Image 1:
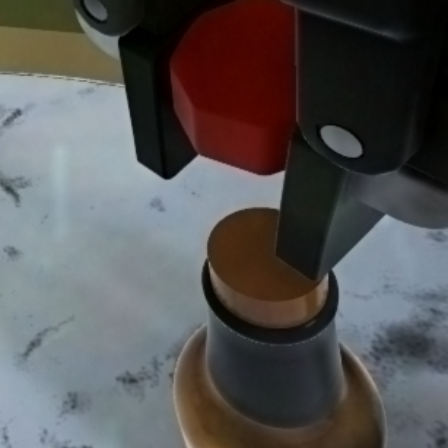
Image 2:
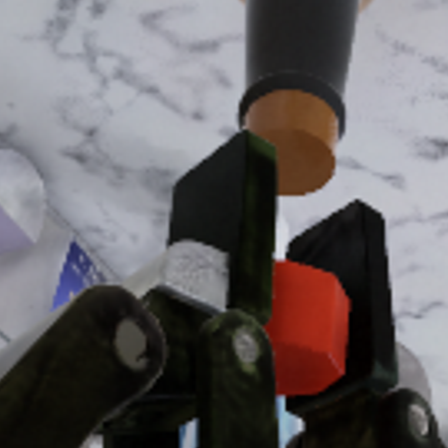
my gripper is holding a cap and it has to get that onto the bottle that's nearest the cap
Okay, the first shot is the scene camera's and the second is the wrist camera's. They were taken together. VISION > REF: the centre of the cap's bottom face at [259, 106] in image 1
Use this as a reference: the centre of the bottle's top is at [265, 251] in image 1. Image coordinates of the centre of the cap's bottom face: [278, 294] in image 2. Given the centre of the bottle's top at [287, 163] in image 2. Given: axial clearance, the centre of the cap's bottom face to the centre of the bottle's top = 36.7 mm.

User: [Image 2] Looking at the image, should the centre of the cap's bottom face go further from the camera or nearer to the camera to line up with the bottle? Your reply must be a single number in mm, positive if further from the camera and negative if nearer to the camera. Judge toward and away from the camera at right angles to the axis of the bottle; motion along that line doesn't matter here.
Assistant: +4
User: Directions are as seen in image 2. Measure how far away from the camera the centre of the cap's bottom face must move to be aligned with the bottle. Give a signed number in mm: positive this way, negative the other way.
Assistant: +4
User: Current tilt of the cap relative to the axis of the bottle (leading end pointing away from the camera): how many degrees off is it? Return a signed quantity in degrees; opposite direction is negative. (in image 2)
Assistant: -8
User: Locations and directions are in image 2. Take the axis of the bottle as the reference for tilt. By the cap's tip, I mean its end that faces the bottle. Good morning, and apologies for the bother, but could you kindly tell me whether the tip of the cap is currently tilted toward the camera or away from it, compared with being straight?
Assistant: Toward
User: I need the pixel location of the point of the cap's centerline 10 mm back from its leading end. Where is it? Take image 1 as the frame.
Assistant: [259, 69]
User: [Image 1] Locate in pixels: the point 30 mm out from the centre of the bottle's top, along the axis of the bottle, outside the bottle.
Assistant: [260, 154]
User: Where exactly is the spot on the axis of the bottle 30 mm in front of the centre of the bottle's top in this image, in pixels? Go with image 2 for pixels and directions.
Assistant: [278, 279]
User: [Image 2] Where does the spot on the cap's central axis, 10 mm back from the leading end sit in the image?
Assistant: [275, 348]
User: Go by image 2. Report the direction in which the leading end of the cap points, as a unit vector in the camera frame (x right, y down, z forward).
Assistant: [0.04, -0.80, 0.60]
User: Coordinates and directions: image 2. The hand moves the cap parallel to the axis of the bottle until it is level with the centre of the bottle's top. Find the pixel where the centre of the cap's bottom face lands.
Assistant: [290, 149]
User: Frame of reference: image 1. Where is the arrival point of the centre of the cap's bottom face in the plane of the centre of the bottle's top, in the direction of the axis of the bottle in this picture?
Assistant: [265, 232]
